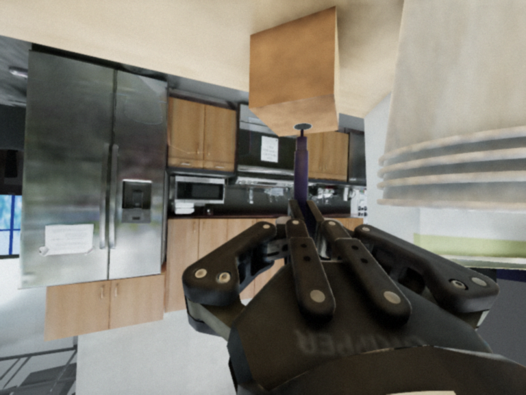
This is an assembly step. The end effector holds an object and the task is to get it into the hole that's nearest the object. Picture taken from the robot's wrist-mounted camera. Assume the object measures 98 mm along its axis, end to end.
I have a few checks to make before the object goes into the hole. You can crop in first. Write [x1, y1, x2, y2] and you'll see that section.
[240, 90, 340, 190]
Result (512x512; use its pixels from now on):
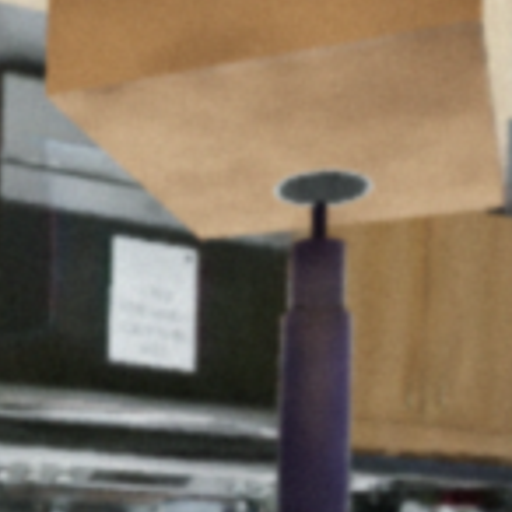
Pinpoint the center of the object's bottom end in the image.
[319, 200]
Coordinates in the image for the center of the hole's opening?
[322, 189]
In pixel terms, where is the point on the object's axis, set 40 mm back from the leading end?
[314, 442]
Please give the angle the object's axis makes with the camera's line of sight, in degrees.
70 degrees
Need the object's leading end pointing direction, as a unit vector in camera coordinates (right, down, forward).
[0.03, -1.00, 0.02]
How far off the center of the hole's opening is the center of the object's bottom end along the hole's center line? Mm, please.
0.7 mm
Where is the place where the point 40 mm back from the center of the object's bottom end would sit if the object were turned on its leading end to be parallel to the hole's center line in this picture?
[314, 443]
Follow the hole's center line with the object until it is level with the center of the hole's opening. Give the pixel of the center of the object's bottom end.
[319, 196]
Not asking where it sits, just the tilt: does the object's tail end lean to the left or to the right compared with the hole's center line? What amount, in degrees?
0 degrees
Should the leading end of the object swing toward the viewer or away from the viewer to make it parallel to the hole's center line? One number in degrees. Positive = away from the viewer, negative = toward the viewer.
-1
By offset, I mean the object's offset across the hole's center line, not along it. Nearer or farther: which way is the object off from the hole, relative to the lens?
Farther
